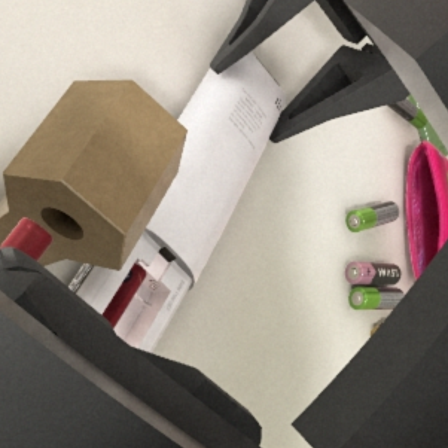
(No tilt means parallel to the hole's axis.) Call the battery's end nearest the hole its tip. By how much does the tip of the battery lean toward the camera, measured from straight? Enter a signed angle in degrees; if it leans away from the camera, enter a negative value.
13.3°
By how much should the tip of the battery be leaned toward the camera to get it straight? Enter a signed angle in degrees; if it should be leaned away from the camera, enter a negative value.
-13.3°
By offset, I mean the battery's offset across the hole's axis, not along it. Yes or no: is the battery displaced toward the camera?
Yes
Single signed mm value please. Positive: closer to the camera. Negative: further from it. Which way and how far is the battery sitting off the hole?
23.7
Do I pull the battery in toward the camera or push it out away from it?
Push it out away from the camera, 23.7 mm.
